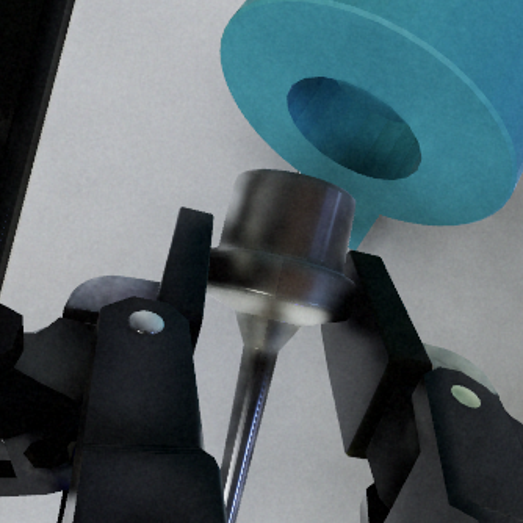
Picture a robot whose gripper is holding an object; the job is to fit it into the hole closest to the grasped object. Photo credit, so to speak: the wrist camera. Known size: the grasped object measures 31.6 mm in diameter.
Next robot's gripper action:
Swing the object's tail end 20 degrees left and 5 degrees towards the camera, pivoting on its leading end. Shift the object 0.0032 m right and 0.0046 m away from the camera. Then push it straight in.
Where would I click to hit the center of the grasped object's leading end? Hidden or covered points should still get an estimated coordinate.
(296, 189)
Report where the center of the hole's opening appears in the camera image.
(350, 132)
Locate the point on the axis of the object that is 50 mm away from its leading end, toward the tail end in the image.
(241, 439)
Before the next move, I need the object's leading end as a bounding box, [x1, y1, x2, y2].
[236, 166, 357, 208]
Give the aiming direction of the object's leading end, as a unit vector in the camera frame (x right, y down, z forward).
[0.22, -0.95, 0.24]
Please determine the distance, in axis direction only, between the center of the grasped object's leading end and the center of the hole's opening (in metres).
0.0210 m
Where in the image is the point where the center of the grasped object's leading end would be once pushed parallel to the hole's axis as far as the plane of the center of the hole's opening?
(344, 116)
